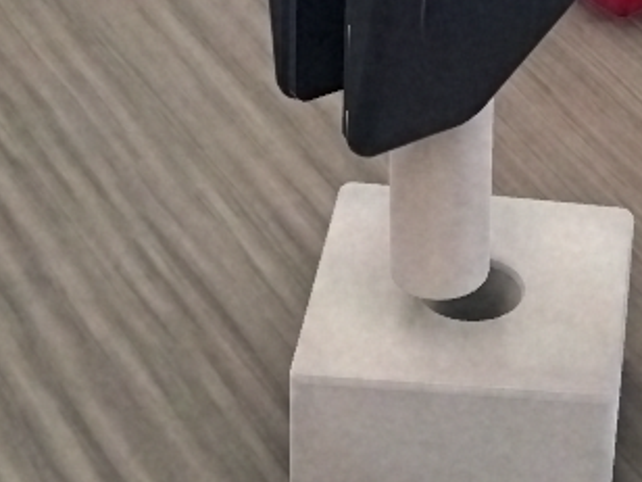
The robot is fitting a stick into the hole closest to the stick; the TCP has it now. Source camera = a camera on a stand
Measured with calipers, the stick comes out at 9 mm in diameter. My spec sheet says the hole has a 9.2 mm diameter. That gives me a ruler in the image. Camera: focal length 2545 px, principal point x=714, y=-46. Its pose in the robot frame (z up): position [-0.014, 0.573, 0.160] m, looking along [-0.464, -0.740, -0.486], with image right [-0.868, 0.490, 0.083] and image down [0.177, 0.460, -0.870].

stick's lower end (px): x=439, y=271
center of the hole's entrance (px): x=471, y=285
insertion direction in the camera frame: [-0.08, 0.87, 0.49]
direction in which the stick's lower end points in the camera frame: [-0.06, 0.86, 0.50]
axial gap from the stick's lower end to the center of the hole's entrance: 4 mm
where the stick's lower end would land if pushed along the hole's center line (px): x=438, y=302
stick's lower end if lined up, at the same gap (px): x=472, y=254
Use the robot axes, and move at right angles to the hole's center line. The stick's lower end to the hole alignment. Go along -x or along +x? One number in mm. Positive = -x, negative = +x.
4
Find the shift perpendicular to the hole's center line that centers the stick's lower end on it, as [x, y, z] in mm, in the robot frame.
[-3.9, -1.1, 0.0]
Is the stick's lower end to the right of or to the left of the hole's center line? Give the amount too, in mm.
3 mm left
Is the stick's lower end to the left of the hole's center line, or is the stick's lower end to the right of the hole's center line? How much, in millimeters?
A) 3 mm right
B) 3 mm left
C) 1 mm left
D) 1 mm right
B
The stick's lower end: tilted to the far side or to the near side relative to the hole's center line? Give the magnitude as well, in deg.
1.1° to the far side
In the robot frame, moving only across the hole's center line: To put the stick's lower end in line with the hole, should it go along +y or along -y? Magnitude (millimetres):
1 mm -y
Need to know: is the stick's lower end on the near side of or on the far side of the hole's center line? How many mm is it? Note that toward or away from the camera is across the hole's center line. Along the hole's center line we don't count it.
3 mm to the near side
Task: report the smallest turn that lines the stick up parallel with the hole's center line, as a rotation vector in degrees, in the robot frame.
[0, -2, 0]
